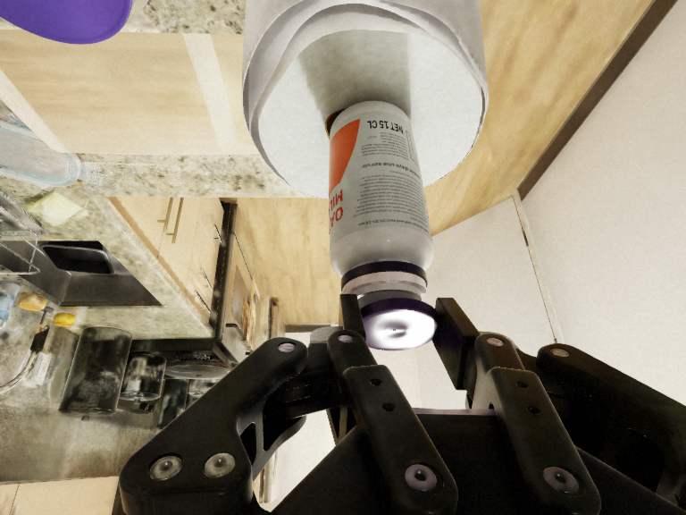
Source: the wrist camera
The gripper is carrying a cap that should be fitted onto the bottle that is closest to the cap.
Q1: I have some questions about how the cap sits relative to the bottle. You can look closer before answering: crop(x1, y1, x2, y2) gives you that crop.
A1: crop(310, 210, 450, 350)
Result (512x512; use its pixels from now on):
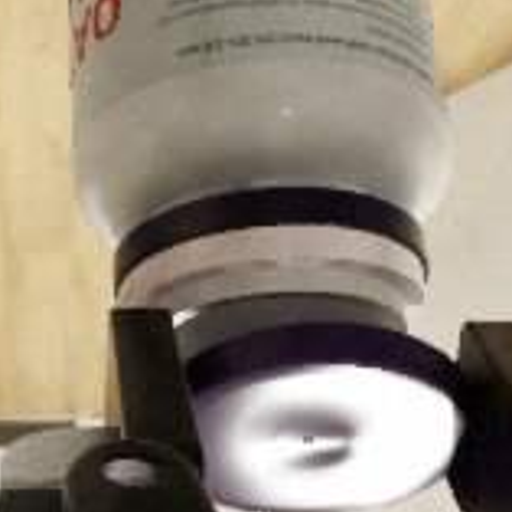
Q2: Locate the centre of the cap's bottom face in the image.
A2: (310,409)
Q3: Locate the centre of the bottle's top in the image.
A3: (275,343)
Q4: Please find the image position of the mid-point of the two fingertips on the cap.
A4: (311,382)
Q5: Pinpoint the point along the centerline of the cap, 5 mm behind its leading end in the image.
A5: (314,446)
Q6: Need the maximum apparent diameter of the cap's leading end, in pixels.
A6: 317
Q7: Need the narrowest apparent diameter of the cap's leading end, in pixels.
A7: 162
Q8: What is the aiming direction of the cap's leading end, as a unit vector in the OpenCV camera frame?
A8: [0.00, -0.77, 0.64]
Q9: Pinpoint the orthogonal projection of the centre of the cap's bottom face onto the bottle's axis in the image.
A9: (281,406)
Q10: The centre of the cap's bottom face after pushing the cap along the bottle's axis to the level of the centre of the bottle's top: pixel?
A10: (304,347)
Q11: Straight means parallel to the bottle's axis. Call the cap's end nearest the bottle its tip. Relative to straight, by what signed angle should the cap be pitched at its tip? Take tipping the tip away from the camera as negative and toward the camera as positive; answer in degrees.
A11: +12.1°
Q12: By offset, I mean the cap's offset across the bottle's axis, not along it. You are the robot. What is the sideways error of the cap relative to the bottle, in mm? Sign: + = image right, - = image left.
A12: +3 mm
